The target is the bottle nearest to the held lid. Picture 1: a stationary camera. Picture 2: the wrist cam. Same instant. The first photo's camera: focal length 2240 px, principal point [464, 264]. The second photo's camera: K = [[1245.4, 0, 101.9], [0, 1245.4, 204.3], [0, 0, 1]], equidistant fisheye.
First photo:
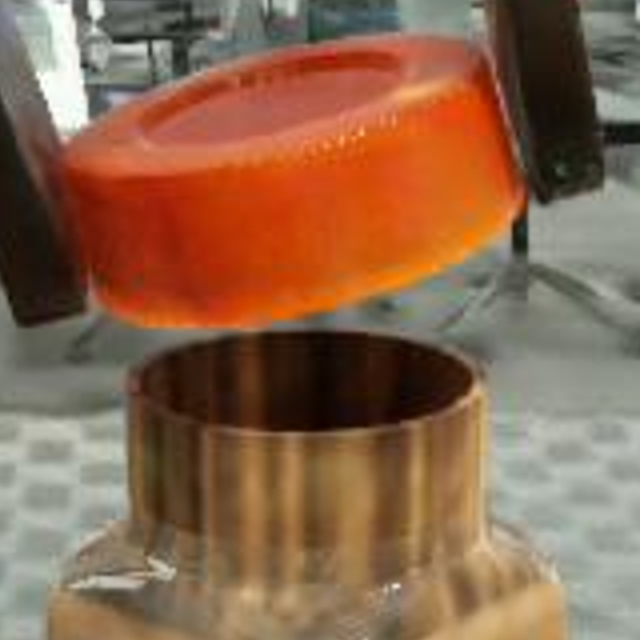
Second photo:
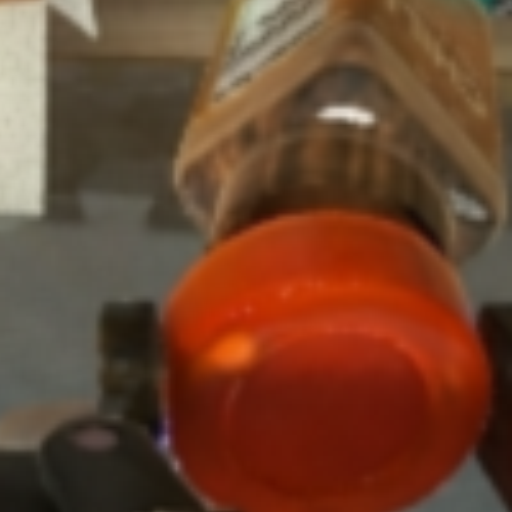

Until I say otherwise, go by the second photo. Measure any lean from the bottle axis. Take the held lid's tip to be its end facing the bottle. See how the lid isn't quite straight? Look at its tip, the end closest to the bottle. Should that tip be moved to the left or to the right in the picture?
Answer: Right
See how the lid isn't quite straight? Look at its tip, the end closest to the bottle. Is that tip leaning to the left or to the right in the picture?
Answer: Left
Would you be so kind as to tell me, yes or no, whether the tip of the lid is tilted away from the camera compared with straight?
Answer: Yes
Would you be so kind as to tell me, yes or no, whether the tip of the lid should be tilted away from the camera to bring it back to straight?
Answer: No
